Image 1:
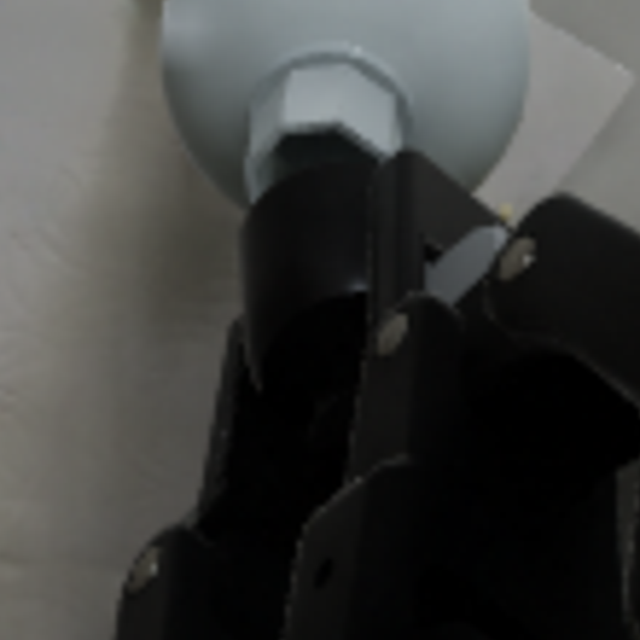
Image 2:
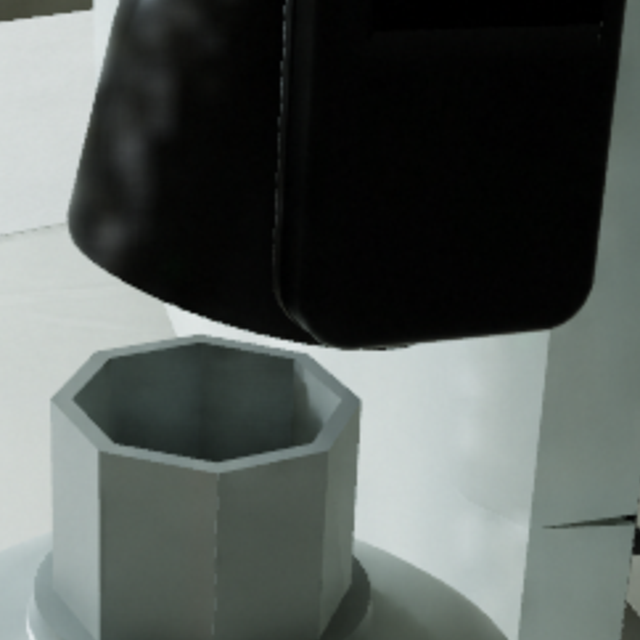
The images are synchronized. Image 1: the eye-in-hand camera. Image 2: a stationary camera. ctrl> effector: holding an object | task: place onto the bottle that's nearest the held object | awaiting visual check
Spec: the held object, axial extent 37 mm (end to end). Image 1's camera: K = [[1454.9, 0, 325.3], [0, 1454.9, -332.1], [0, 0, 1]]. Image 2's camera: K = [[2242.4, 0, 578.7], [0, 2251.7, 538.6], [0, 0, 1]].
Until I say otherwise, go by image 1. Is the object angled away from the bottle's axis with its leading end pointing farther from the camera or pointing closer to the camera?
closer

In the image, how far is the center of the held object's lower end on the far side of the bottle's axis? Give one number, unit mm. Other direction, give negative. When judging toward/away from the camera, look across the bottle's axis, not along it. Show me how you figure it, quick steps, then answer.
Image 1: leading end at [335, 236], bottle at [320, 188]
Image 2: leading end at [251, 281], bottle at [208, 399]
Let g be the gap along the axis, d the offset away from image 1's camera, and s the offset to the right in image 1
s ≈ 3.2 mm
In image 1 it looks 5.8 mm out along the axis: 0.55 g + 0.83 d - 0.01 s = 5.8
In image 2 it looks 8.6 mm out along the axis: 0.89 g - 0.27 d + 0.36 s = 8.6
Solving: g = 8.7 mm, d = 1.2 mm
Final answer: 1.2

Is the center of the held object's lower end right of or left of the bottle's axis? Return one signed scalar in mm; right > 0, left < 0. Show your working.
Leading end at [335, 236], bottle at [320, 188]
Gap along the axis ≈ 8.7 mm
Pushed straight on, it lands at [340, 199]
Its miss has a component of 22.3 px right
Scale that way ≈ 6.97 px/mm
Offset = 22.3 / 6.97 = 3.2 mm
Final answer: 3.2

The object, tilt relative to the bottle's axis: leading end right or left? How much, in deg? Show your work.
Leading end at [335, 236]
20 mm back along its center line: [356, 352]
If it were straight, that would be at [320, 334]
The difference has a component of 38.2 px right
At about 8.02 px/mm, that's 38.2 / 8.02 = 4.8 mm
Its rear end leans asin(4.8 / 20) = 14° that way, so its leading end points left
Final answer: 14° left
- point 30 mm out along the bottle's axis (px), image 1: [295, 327]
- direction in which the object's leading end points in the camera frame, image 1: [-0.13, -0.36, 0.92]
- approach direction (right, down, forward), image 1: [0.10, -0.23, 0.97]
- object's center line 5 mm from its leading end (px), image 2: [269, 216]
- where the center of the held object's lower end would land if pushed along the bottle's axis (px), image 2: [248, 389]

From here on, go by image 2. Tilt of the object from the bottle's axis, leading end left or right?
left

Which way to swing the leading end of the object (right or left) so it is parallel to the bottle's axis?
right
